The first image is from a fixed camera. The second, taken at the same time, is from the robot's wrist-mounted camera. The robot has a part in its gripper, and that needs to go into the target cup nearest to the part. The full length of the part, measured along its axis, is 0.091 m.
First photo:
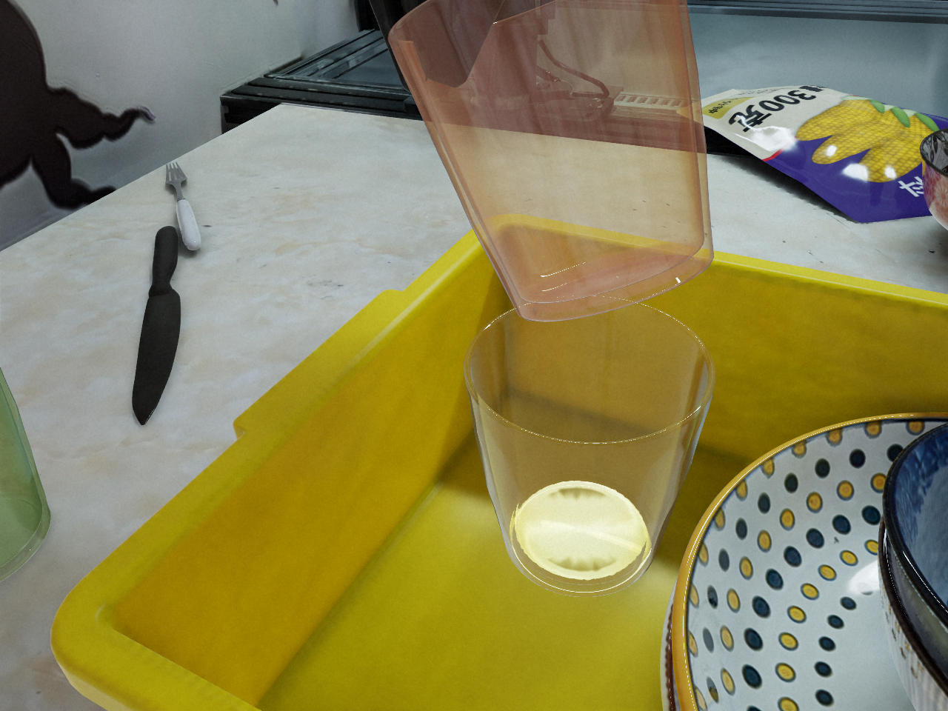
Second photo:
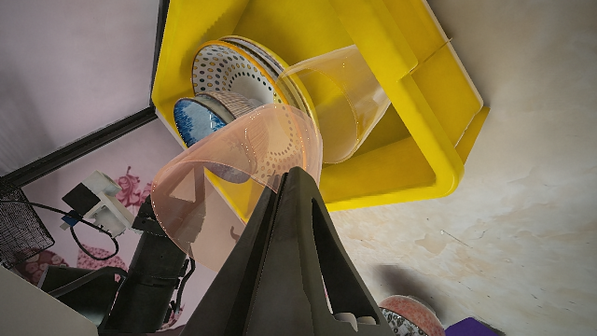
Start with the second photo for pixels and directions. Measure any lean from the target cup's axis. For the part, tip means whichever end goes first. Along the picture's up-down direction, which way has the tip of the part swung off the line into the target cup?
Upward
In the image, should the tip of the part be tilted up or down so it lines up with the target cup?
down
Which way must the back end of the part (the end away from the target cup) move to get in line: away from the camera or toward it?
Away from the camera
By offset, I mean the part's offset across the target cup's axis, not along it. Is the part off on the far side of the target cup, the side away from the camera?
Yes
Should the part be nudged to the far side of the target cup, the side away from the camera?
No
